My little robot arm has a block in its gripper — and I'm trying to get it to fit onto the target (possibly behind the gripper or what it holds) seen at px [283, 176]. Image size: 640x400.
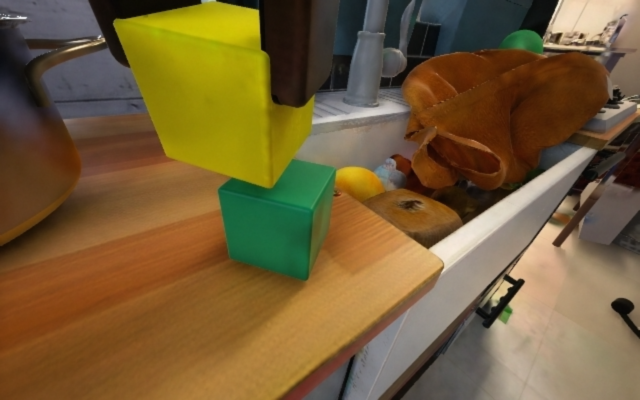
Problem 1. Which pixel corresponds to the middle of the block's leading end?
(246, 144)

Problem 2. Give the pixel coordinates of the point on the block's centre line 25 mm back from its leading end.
(235, 44)

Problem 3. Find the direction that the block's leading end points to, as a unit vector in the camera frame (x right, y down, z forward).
[-0.11, 0.69, 0.71]

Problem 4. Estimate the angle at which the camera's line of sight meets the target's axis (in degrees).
61.6°

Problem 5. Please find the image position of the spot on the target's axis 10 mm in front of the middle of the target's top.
(282, 146)

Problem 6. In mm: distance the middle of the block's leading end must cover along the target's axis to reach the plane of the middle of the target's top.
11.1 mm

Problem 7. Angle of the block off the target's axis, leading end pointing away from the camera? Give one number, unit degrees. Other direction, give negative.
12.5

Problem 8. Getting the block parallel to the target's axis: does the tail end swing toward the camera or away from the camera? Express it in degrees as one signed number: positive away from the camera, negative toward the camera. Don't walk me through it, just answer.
12.5

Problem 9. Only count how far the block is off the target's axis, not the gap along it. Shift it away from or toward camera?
Away

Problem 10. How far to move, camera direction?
1.0 mm away from the camera.

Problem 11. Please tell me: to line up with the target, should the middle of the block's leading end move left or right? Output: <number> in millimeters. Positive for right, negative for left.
10.3

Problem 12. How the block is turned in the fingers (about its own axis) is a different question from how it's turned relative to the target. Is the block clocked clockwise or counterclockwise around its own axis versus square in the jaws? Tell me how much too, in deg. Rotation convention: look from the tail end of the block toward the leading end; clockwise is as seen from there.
Clockwise, 0.6°

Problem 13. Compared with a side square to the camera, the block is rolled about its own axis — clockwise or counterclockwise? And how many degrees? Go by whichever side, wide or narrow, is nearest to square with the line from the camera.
Clockwise, 32.8°
